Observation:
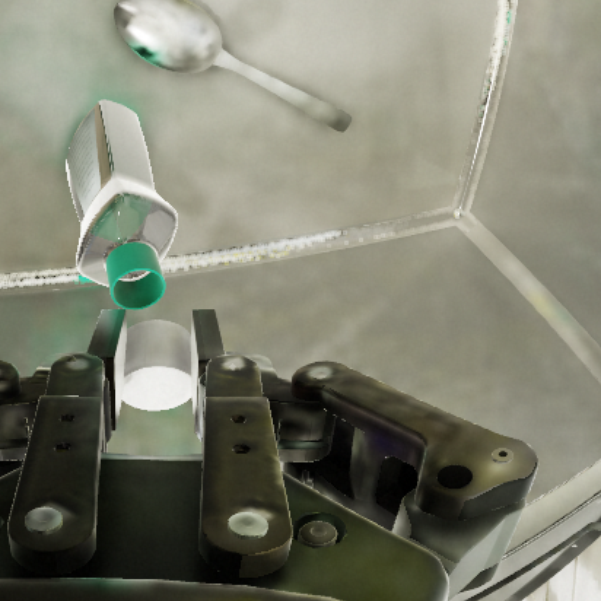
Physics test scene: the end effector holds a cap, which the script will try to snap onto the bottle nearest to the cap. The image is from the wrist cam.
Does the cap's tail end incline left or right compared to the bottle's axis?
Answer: left
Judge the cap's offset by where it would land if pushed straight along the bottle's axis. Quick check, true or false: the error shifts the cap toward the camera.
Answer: True
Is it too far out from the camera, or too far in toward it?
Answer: Too far in toward the camera, 4.3 mm.
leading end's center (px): (155, 344)
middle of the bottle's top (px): (138, 289)
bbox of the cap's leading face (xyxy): [117, 319, 192, 366]
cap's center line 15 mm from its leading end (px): (156, 382)
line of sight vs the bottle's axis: 43°
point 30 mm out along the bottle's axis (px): (153, 350)
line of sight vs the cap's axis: 50°
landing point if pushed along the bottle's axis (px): (138, 280)
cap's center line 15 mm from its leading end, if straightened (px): (164, 380)
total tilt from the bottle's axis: 9°
